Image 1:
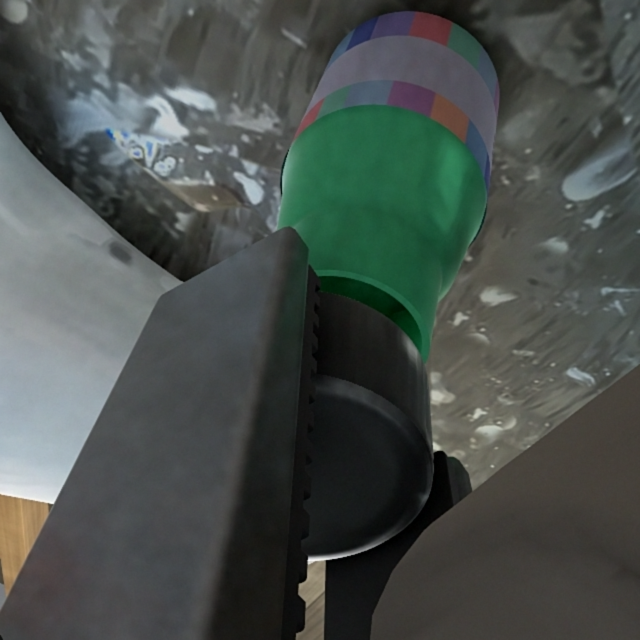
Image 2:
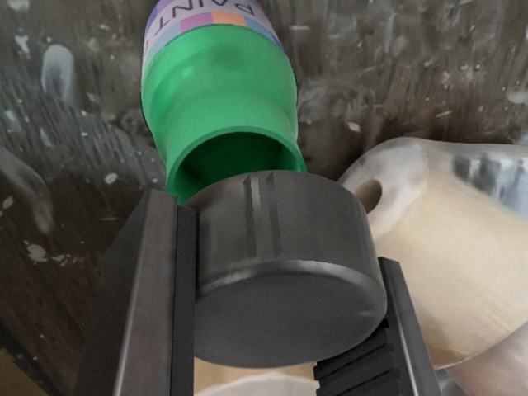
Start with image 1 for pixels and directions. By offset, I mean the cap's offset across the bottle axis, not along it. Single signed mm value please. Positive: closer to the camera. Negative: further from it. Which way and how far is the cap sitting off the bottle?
2.2

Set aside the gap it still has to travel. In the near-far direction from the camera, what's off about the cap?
It's too near the camera.

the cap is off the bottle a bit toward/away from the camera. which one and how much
toward, 2.2 mm

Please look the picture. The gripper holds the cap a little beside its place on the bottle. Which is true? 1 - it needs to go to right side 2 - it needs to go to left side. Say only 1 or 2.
1

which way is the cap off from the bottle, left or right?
left

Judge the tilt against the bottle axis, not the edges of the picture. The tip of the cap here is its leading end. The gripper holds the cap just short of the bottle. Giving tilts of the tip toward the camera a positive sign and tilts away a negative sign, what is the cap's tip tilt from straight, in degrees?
-10.4°

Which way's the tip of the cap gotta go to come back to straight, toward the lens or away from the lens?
Toward

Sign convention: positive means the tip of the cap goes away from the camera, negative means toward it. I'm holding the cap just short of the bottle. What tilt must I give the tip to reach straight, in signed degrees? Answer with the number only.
-10.4

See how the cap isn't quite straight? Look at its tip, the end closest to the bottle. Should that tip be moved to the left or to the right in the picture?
Right
